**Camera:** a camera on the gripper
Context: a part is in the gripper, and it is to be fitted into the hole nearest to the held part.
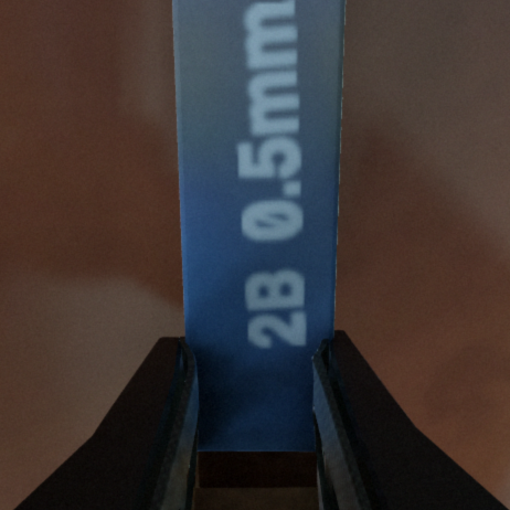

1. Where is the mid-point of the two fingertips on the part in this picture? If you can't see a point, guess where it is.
x=258, y=374

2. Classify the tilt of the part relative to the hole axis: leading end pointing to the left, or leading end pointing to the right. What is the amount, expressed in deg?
Right, 1°

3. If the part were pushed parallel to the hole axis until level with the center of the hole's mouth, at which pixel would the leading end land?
x=259, y=455

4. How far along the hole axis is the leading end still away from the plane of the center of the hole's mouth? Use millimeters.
6.2 mm

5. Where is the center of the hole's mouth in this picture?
x=262, y=454

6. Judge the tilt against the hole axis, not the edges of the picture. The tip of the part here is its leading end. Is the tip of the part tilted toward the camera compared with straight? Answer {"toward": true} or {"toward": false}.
{"toward": true}

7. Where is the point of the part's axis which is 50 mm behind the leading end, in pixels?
x=259, y=140

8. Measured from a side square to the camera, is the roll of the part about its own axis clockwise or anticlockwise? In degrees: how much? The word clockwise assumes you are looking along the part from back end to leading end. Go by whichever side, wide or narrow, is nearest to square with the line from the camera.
Clockwise, 1°

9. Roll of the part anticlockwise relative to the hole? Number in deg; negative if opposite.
-1

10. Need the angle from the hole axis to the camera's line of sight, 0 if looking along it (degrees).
42°

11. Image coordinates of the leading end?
x=260, y=429

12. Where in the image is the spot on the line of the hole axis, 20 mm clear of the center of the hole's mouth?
x=263, y=368

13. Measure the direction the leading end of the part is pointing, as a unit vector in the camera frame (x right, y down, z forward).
[0.00, 0.93, 0.37]
